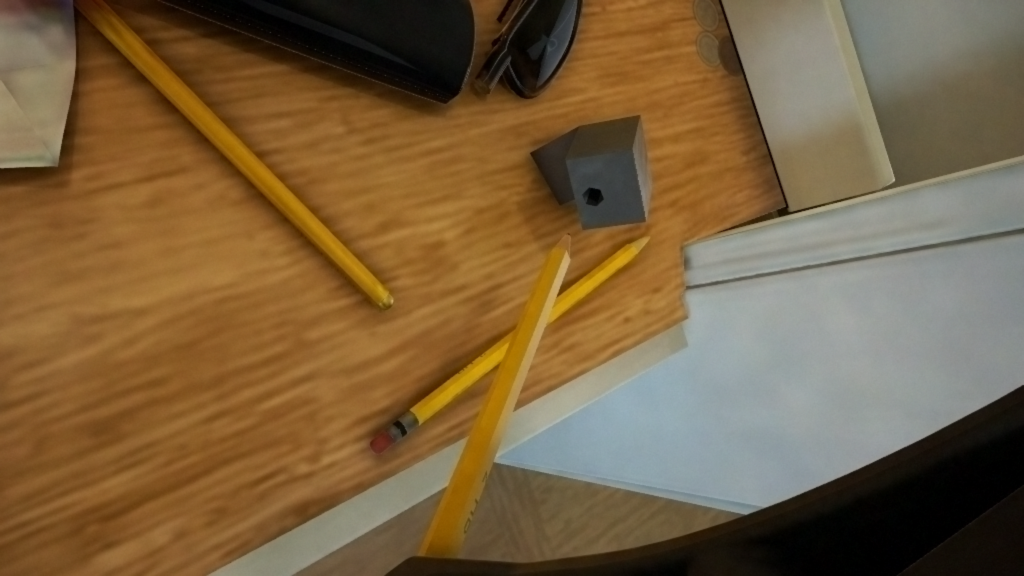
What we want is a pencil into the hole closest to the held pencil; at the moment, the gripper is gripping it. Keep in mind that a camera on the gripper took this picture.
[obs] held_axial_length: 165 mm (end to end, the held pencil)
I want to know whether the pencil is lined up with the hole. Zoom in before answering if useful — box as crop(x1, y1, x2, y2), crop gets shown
crop(480, 130, 660, 310)
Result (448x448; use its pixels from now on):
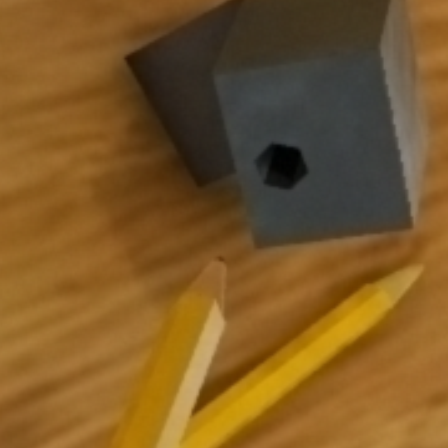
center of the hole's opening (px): [281, 166]
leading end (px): [220, 259]
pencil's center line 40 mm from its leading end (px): [150, 431]
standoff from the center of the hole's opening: 37 mm
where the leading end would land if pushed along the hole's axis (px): [260, 141]
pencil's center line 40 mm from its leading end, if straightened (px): [164, 424]
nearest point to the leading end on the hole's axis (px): [244, 286]
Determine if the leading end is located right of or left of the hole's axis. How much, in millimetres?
left, 4 mm
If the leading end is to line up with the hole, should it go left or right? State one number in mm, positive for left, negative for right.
-4
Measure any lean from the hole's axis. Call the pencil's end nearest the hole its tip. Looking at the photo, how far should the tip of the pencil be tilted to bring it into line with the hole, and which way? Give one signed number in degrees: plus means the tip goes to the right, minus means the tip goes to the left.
-2°
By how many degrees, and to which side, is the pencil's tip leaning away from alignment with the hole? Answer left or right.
2 degrees, right
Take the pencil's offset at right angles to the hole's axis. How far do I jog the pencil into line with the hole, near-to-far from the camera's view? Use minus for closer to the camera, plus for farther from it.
+3 mm
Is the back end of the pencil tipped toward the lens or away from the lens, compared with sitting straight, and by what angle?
Away from the lens, 2°
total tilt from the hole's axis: 3 degrees
